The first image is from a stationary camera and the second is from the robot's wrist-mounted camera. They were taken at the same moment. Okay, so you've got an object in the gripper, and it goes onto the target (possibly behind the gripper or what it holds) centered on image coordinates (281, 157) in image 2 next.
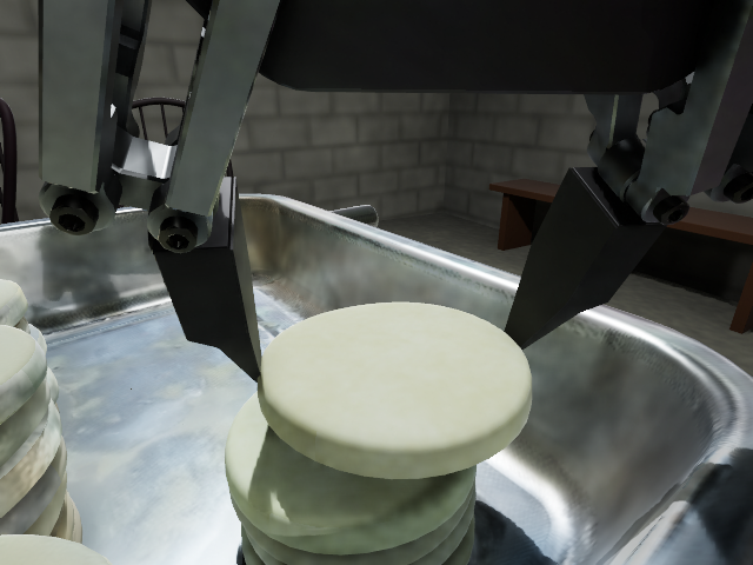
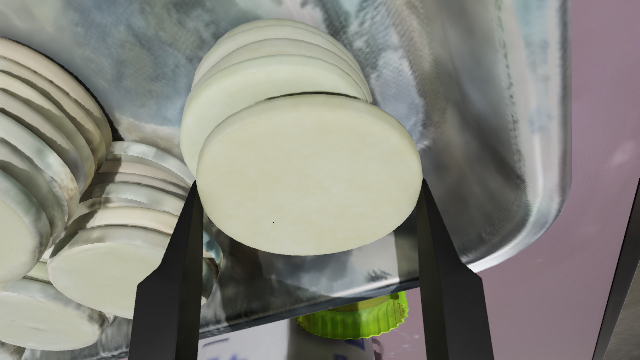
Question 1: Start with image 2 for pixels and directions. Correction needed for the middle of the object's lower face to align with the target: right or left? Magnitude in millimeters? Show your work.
Leading end at (310, 179), target at (281, 157)
Gap along the axis ≈ 11.3 mm
Pushed straight on, it lands at (310, 158)
Its miss has a component of 28.9 px right
Scale that way ≈ 2.65 px/mm
Offset = 28.9 / 2.65 = 10.9 mm
So: left, 10.9 mm

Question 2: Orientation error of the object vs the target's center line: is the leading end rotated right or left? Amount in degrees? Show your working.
Leading end at (310, 179)
10 mm back along its center line: (310, 200)
If it were straight, that would be at (310, 200)
The difference has a component of 0.4 px right
At about 2.96 px/mm, that's 0.4 / 2.96 = 0.1 mm
Its back end leans asin(0.1 / 10) = 1° that way, so its leading end points left
So: left, 1°

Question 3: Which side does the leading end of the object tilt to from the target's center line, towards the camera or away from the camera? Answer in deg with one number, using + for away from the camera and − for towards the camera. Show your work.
If it were straight, the object would be seen about 45° from end-on
It's seen about 45° from end-on
Its back end leans 45 - 45 = 0°
So: 0
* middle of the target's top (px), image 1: (357, 413)
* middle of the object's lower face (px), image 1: (393, 378)
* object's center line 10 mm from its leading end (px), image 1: (394, 349)
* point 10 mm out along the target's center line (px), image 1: (356, 386)
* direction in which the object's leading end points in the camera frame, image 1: [-0.01, 0.92, 0.39]
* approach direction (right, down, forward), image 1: [0.00, 0.92, 0.39]
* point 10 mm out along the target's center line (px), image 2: (279, 176)
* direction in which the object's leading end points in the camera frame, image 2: [-0.03, -0.71, 0.70]
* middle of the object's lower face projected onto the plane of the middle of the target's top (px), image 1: (392, 410)
